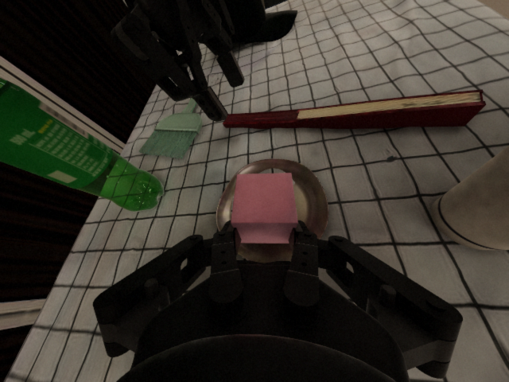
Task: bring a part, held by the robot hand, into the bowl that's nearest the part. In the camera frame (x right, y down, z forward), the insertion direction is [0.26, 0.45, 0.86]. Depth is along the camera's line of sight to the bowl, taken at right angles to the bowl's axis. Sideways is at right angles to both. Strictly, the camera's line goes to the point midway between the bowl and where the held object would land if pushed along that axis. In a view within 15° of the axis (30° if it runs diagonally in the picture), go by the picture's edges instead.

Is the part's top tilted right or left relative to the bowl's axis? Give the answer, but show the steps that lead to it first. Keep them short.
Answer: Leading end at [264, 220]
50 mm back along its center line: [263, 194]
If it were straight, that would be at [251, 202]
The difference has a component of 14.4 px right
At about 1.21 px/mm, that's 14.4 / 1.21 = 11.9 mm
Its top leans asin(11.9 / 50) = 14° that way, so its leading end points left
Answer: right
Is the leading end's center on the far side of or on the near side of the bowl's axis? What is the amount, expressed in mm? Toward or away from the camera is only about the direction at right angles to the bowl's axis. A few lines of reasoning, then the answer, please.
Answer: Leading end at [264, 220], bowl at [266, 203]
Gap along the axis ≈ 13.7 mm
Pushed straight in, it lands at [266, 223]
Its miss has a component of 17.6 px to the near side
Scale that way ≈ 0.78 px/mm
Offset = 17.6 / 0.78 = 22.6 mm
Answer: 22.6 mm to the near side
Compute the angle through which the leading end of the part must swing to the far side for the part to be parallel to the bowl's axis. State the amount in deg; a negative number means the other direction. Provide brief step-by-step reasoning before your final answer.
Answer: Leading end at [264, 220]
50 mm back along its center line: [263, 194]
If it were straight, that would be at [251, 202]
The difference has a component of 1.6 px to the far side
At about 1.07 px/mm, that's 1.6 / 1.07 = 1.5 mm
Its top leans asin(1.5 / 50) = 2° that way, so its leading end points to the near side
Answer: 2
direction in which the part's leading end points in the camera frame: [0.06, 0.58, 0.81]
